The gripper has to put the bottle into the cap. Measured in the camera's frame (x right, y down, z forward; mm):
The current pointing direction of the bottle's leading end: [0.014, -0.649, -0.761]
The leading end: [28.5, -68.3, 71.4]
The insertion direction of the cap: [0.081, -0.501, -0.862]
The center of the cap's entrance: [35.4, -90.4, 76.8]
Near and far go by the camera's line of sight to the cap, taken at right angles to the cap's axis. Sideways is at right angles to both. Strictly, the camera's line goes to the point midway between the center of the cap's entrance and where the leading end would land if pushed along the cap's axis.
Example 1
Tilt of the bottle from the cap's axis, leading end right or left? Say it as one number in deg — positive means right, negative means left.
-7

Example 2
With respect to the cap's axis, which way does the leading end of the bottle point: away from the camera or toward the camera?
Away

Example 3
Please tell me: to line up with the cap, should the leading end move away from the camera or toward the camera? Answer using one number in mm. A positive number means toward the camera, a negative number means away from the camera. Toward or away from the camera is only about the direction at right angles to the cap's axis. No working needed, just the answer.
-22.7
